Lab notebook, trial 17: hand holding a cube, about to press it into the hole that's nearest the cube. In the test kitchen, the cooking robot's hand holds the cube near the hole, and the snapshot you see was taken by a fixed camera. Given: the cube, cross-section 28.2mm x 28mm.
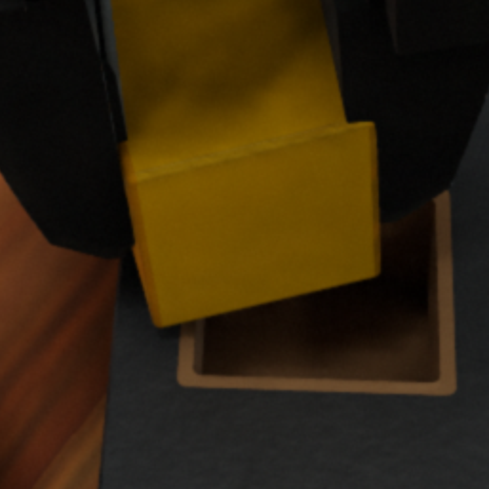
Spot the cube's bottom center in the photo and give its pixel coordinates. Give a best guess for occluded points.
(240, 217)
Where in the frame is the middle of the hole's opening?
(317, 284)
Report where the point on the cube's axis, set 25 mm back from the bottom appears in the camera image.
(224, 85)
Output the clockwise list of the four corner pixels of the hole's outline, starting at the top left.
(203, 194), (435, 198), (442, 383), (192, 374)
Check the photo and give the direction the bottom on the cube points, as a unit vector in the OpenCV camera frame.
[0.20, 0.62, 0.76]
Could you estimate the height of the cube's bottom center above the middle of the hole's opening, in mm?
4.0 mm
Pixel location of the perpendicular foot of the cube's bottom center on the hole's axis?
(317, 263)
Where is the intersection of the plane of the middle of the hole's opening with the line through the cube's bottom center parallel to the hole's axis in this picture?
(241, 238)
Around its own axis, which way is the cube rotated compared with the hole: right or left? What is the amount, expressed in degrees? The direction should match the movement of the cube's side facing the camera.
right, 16°
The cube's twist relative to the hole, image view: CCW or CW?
CCW
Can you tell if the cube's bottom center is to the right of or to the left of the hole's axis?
left
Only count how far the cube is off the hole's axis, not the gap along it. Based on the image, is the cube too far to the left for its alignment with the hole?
Yes
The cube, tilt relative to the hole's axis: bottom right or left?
right
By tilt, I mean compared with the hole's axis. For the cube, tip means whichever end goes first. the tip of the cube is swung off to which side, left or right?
right
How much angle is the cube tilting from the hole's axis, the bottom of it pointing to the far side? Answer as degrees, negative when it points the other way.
4
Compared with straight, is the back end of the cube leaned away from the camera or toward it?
Toward the camera
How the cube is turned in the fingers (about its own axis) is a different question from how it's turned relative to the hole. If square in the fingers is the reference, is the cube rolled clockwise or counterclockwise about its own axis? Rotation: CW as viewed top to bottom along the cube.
counterclockwise
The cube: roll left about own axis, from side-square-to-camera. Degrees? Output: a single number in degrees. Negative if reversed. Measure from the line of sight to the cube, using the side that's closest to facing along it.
-9
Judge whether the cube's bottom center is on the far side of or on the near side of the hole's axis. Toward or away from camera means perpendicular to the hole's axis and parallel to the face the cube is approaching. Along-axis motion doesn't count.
far side
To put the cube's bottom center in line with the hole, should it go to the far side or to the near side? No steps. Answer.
near side
